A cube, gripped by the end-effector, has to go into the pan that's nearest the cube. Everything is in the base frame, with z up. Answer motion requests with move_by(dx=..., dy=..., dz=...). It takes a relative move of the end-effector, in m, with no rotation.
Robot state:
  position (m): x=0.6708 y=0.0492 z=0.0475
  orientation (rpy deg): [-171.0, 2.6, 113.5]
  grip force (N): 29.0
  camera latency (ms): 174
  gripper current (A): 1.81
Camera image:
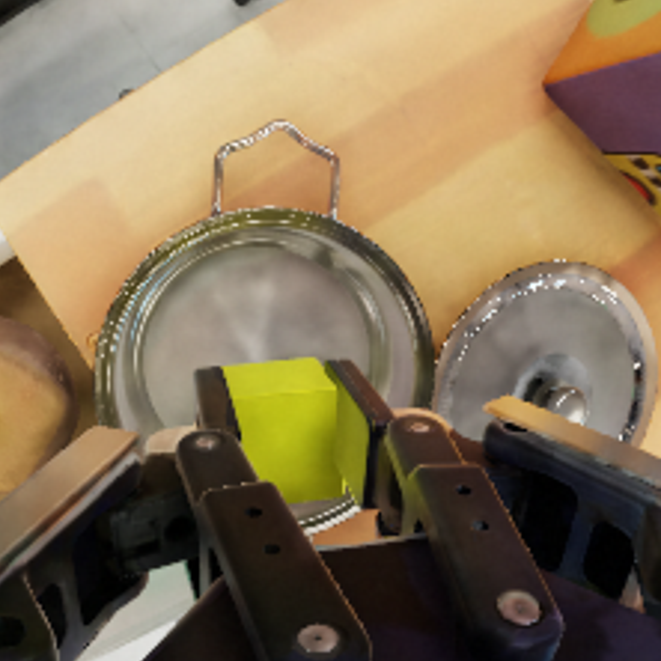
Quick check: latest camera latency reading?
174 ms

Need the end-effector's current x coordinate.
0.6708
